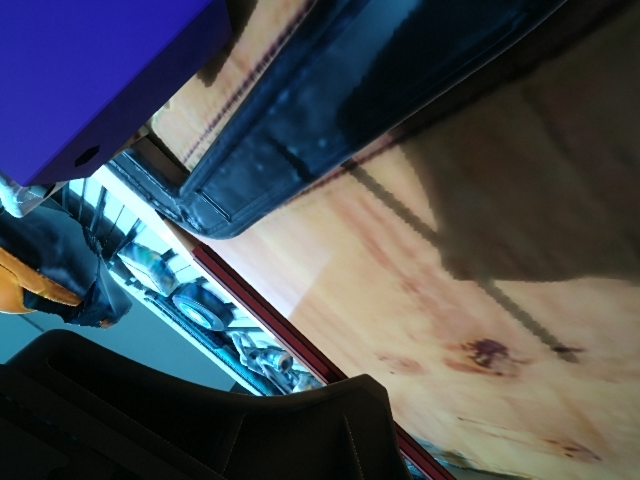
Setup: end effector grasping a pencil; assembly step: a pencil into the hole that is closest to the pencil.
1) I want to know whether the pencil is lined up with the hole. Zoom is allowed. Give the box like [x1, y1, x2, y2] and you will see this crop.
[20, 100, 210, 290]
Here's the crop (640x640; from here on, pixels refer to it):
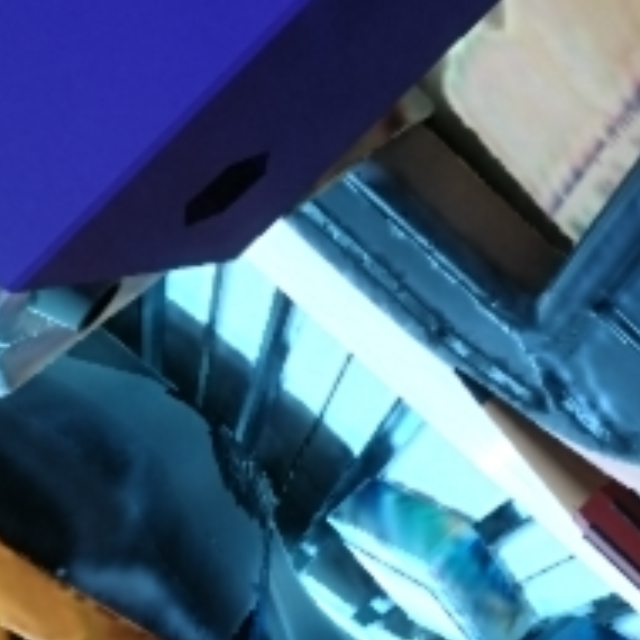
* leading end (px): (455, 369)
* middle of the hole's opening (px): (226, 189)
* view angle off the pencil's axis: 74.0°
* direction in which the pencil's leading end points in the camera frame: [-0.71, -0.70, -0.08]
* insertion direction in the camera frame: [-0.67, -0.69, -0.27]
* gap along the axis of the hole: 2.79 cm
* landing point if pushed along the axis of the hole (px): (235, 169)
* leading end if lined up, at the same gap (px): (442, 383)

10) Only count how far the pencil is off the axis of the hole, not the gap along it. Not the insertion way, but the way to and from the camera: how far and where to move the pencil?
3.2 mm farther from the camera

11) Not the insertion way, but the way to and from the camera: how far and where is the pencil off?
3.2 mm too close to the camera

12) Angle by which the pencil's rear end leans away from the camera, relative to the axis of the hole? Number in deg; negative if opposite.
-11.6
